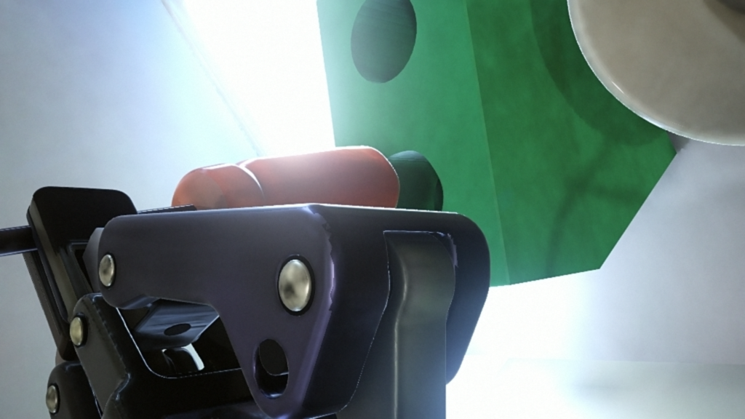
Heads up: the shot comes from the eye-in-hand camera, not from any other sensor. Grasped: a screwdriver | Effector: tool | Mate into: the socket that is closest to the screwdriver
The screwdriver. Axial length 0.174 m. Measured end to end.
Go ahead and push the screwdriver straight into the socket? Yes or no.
No. Swing the screwdriver's tail end 5° toward the top of the picture and 12° away from the viewer, pivoting on its leading end. Shift the screwdriver 4.5 mm toward the bottom of the picture and 9.6 mm toward the viewer. Then slide it straight in.
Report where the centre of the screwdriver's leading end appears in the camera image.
[367, 188]
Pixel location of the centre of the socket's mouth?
[405, 199]
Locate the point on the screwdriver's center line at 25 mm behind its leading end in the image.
[328, 194]
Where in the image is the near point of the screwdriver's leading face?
[402, 187]
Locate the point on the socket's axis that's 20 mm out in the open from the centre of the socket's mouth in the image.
[367, 200]
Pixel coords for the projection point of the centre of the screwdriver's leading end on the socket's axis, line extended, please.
[385, 200]
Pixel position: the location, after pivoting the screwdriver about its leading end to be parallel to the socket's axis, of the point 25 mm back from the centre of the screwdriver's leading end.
[316, 188]
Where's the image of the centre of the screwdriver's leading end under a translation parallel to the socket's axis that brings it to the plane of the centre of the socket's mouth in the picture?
[387, 188]
